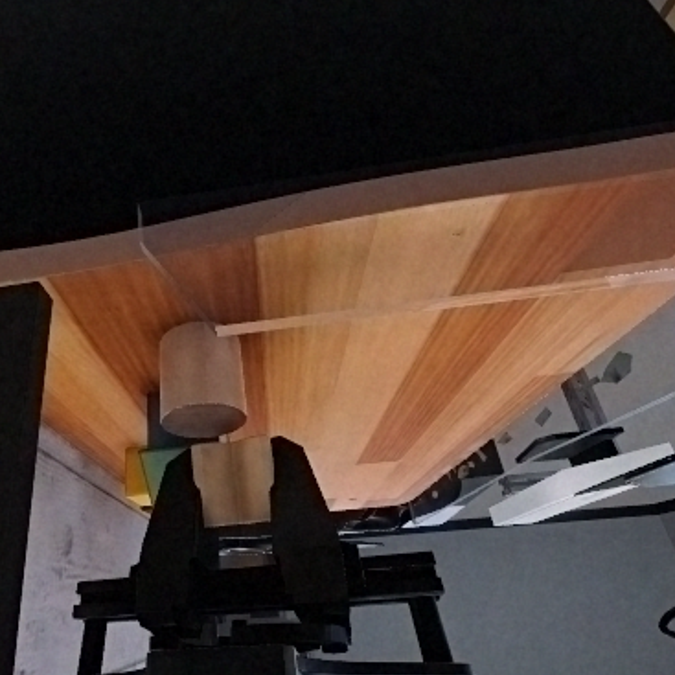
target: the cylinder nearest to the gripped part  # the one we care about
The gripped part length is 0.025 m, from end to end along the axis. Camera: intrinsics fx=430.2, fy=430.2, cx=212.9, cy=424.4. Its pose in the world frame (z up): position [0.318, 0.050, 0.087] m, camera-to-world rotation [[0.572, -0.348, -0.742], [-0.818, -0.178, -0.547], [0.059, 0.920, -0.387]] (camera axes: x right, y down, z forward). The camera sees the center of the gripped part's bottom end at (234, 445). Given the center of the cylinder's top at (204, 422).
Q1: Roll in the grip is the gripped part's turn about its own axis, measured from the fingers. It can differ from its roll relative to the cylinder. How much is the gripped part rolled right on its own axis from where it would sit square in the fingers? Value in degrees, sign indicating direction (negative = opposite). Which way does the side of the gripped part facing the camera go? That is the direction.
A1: 1
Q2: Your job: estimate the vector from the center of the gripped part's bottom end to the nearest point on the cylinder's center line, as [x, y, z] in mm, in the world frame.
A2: [-4.6, 8.4, 0.0]
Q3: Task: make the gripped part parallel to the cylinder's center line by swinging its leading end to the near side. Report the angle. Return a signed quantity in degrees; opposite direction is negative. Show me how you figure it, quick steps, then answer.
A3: If it were straight, the gripped part would be seen about 70° from end-on
It's seen about 80° from end-on
Its back end leans 80 - 70 = 10° to the far side, so its leading end points to the near side
So: -10
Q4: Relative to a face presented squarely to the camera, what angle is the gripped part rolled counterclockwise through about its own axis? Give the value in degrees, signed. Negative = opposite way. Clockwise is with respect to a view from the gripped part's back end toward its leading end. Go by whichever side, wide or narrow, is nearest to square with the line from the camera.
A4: 8
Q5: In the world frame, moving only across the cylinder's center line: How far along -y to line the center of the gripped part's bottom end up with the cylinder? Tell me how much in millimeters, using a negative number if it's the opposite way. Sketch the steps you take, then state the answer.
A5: Move right ≈ -9.5 mm, along [0.60, -0.80, 0.00]
Move to the far side ≈ -1.5 mm, along [-0.80, -0.60, 0.00]
y: -9.5 × -0.8 + -1.5 × -0.6 = 8.5 mm
So: -8.5
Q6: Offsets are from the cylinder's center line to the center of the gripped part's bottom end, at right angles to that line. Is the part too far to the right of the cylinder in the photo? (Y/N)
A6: Y
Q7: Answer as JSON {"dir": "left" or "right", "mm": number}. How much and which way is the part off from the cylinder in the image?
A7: {"dir": "right", "mm": 9.5}
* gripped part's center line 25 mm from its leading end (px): (243, 523)
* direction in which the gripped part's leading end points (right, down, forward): [-0.10, -0.97, 0.23]
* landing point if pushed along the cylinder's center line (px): (232, 422)
